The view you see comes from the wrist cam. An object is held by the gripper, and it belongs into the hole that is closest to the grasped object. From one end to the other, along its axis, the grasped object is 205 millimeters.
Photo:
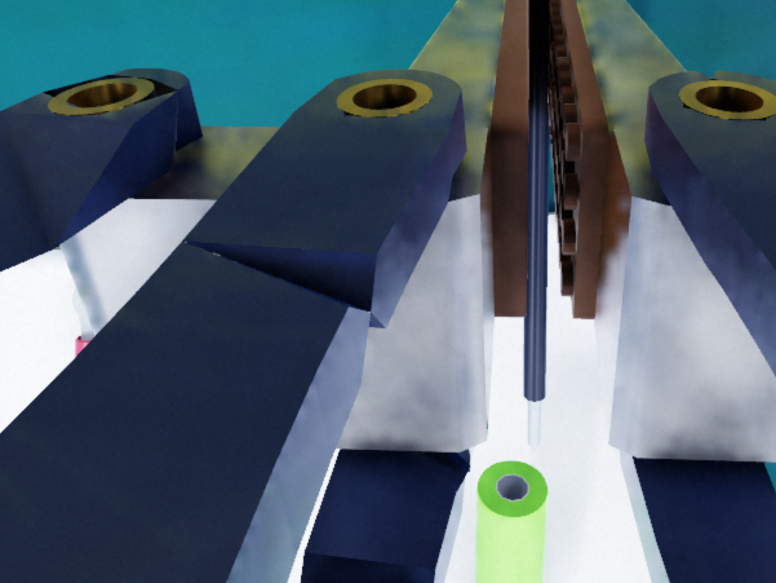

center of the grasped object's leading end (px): x=533, y=442
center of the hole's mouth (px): x=512, y=487
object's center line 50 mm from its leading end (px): x=536, y=180
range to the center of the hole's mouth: 13.7 cm
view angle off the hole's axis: 46°
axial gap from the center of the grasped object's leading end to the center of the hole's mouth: 1.2 cm
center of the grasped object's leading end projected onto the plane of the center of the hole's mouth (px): x=531, y=497

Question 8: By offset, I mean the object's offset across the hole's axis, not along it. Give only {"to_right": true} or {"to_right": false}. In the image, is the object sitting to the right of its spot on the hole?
{"to_right": true}

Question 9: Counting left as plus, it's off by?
-4 mm

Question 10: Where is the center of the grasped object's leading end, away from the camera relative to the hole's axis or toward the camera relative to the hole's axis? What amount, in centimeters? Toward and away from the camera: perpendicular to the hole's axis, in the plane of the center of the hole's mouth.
toward, 0.2 cm

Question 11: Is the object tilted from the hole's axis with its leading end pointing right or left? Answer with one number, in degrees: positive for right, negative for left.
2

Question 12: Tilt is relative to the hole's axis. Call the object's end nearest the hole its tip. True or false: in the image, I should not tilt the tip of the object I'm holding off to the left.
False

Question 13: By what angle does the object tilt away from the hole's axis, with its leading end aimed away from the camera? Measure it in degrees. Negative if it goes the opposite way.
-1
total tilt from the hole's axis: 2°
